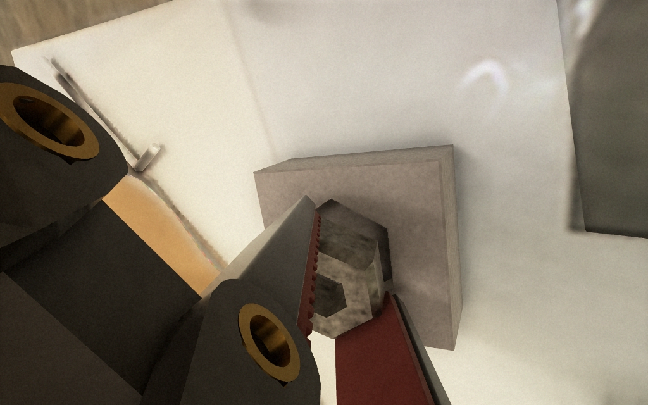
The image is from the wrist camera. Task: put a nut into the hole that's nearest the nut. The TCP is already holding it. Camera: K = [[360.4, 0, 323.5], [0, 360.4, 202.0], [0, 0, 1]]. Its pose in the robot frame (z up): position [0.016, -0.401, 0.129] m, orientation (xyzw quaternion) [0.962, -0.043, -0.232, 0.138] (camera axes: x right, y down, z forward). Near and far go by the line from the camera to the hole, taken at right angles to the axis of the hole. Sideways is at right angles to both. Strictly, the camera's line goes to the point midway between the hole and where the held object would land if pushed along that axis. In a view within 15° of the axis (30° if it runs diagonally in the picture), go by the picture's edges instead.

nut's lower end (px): (333, 264)
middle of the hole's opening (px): (339, 255)
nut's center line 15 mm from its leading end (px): (322, 294)
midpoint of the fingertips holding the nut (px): (327, 278)
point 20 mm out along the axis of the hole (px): (311, 284)
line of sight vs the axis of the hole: 35°
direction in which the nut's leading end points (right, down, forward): [0.23, -0.39, 0.89]
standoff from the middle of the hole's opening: 7.9 mm
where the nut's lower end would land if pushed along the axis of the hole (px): (343, 254)
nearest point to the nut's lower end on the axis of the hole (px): (329, 266)
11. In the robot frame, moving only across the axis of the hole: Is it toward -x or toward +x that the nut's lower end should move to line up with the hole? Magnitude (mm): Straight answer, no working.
-x, 1.6 mm
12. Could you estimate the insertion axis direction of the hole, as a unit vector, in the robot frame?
[0.00, 0.00, -1.00]
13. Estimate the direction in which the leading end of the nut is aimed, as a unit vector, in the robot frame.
[-0.20, 0.12, -0.97]
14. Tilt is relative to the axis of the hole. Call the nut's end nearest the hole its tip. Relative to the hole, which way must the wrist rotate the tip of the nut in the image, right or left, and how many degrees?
Right, 13 degrees
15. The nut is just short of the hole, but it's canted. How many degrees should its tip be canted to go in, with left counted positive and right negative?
-13°
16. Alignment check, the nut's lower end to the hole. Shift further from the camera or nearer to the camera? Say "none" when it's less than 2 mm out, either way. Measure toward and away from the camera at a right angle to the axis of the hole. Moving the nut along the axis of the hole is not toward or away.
none
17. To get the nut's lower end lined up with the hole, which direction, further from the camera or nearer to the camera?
further
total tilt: 13°
